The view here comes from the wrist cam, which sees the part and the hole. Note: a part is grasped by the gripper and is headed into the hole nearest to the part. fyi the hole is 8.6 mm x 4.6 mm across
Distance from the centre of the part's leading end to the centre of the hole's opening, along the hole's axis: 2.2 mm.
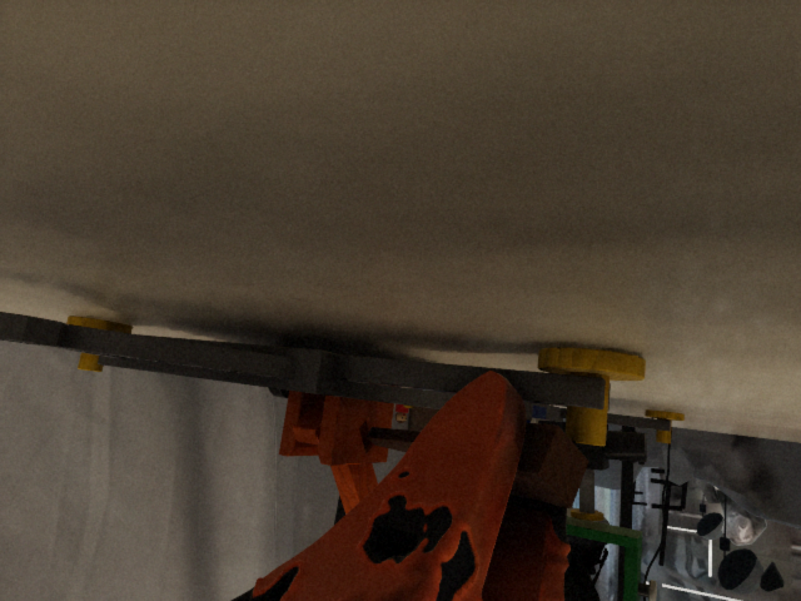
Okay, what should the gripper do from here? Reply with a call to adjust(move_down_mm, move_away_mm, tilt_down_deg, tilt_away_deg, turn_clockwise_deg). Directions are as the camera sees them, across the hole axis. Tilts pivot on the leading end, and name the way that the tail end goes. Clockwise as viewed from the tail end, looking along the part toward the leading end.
adjust(0.2, -0.2, 0, 23, 21)

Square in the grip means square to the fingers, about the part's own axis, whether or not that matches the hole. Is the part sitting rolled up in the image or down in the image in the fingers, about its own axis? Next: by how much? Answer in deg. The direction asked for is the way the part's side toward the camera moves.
Hard to tell from this view: probably between 7° up and 24° down. A closer look or another angle would help.

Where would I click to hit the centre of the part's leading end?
[373, 436]

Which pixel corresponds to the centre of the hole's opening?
[367, 435]

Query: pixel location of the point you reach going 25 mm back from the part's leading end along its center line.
[423, 444]

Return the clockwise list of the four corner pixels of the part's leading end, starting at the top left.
[371, 426], [381, 435], [375, 445], [365, 436]

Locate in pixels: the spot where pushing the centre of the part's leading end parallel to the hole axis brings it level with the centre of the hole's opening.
[367, 435]

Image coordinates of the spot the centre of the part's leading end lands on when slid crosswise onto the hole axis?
[373, 436]
